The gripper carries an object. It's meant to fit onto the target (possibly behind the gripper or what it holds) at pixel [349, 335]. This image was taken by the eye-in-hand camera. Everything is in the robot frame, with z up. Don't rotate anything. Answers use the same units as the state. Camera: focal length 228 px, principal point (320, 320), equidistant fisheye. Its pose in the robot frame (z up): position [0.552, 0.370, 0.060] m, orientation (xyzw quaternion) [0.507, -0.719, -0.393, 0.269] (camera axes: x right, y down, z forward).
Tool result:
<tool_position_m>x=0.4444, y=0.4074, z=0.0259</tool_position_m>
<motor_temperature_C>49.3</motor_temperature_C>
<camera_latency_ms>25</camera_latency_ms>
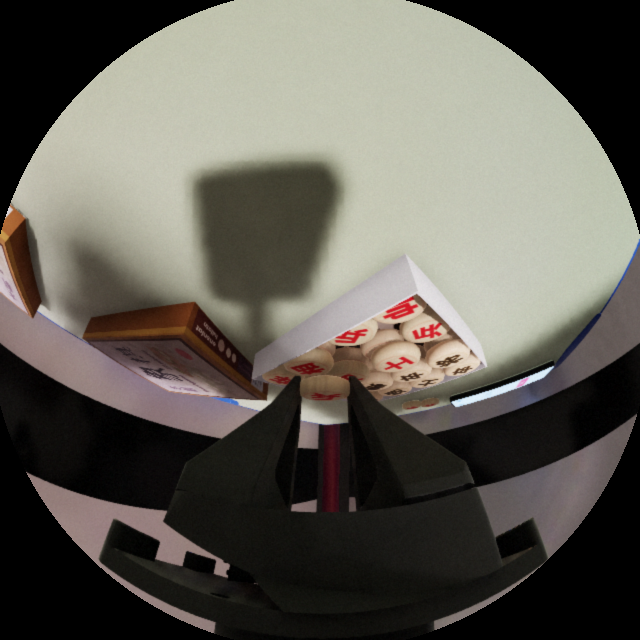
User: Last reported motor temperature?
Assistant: 49.3 C
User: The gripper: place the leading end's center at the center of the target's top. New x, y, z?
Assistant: x=0.4610, y=0.3898, z=0.0110
